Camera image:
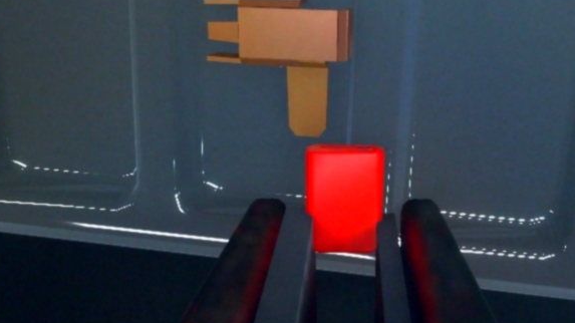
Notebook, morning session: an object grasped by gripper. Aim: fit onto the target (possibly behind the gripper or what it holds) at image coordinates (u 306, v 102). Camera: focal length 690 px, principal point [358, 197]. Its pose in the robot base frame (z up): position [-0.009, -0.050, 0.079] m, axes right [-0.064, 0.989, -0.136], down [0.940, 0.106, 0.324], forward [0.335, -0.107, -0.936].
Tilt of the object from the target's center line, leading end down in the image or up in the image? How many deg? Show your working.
Leading end at [344, 192]
10 mm back along its center line: [343, 223]
If it were straight, that would be at [328, 226]
The difference has a component of 2.7 px up in the image
At about 9.79 px/mm, that's 2.7 / 9.79 = 0.3 mm
Its rear end leans asin(0.3 / 10) = 2° that way, so its leading end points down in the image
Answer: down, 2°

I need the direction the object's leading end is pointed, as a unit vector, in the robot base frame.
[0.04, -0.14, -0.99]

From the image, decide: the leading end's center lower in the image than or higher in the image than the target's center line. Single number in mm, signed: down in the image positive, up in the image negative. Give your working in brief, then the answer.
Leading end at [344, 192], target at [306, 102]
Gap along the axis ≈ 4.0 mm
Pushed straight on, it lands at [350, 181]
Its miss has a component of 77.7 px down in the image
Scale that way ≈ 8.62 px/mm
Offset = 77.7 / 8.62 = 9.0 mm
Answer: 9.0

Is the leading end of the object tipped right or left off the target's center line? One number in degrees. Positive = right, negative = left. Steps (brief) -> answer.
Leading end at [344, 192]
10 mm back along its center line: [343, 223]
If it were straight, that would be at [328, 226]
The difference has a component of 14.3 px right
At about 10.37 px/mm, that's 14.3 / 10.37 = 1.4 mm
Its rear end leans asin(1.4 / 10) = 8° that way, so its leading end points left
Answer: -8

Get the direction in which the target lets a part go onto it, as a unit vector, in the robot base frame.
[0.00, 0.00, -1.00]

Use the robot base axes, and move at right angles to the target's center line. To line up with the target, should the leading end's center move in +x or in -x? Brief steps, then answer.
Move right ≈ -4.8 mm, along [-0.06, 1.00, 0.00]
Move down in the image ≈ -9.0 mm, along [1.00, 0.06, 0.00]
x: -4.8 × -0.06 + -9.0 × 1.0 = -8.7 mm
Answer: -x

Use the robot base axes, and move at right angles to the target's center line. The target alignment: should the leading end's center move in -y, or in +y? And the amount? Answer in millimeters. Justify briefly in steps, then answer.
Move right ≈ -4.8 mm, along [-0.06, 1.00, 0.00]
Move down in the image ≈ -9.0 mm, along [1.00, 0.06, 0.00]
y: -4.8 × 1.0 + -9.0 × 0.06 = -5.3 mm
Answer: -y, 5.3 mm

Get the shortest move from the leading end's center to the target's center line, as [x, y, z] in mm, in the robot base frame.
[-8.7, -5.4, 0.0]
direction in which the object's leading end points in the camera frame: [0.00, -0.30, 0.95]
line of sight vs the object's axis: 17°
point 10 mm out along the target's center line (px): [285, 122]
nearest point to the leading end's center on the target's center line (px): [299, 109]
